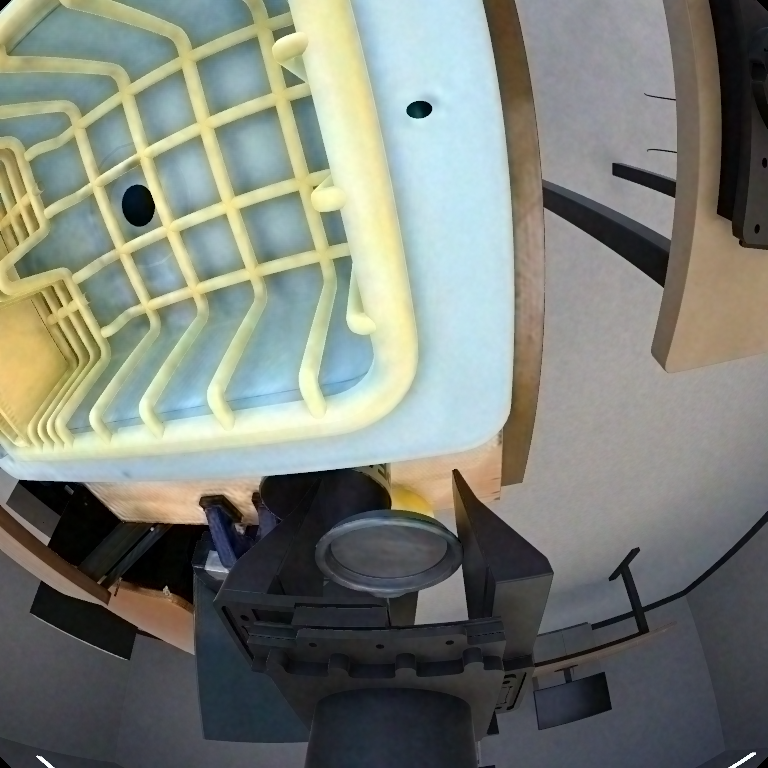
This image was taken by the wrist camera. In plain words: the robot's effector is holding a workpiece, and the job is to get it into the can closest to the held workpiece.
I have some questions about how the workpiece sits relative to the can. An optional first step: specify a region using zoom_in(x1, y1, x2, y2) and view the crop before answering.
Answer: zoom_in(190, 230, 620, 660)
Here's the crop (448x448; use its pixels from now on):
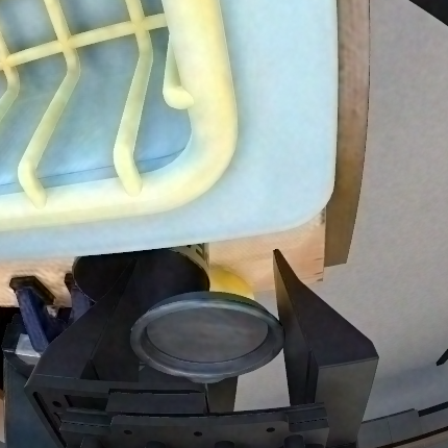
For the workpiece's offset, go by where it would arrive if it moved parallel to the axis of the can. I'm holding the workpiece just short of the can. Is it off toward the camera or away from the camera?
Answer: It's off away from the camera.
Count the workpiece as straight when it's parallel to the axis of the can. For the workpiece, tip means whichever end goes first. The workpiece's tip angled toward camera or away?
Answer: away
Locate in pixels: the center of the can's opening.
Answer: (140, 284)
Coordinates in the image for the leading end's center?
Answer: (207, 330)
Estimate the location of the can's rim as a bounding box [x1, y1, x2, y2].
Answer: [74, 243, 206, 315]
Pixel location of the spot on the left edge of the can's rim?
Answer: (75, 279)
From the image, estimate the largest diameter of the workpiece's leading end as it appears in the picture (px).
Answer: 132
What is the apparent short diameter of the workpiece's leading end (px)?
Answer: 70
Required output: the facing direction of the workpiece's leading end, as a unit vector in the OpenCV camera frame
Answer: [0.00, -0.52, 0.85]
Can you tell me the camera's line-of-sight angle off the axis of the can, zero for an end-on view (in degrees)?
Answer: 58
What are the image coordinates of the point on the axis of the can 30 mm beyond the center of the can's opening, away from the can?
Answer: (134, 343)
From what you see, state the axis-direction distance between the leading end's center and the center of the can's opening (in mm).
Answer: 20.2
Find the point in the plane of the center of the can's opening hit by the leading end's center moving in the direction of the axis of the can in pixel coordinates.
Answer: (206, 293)
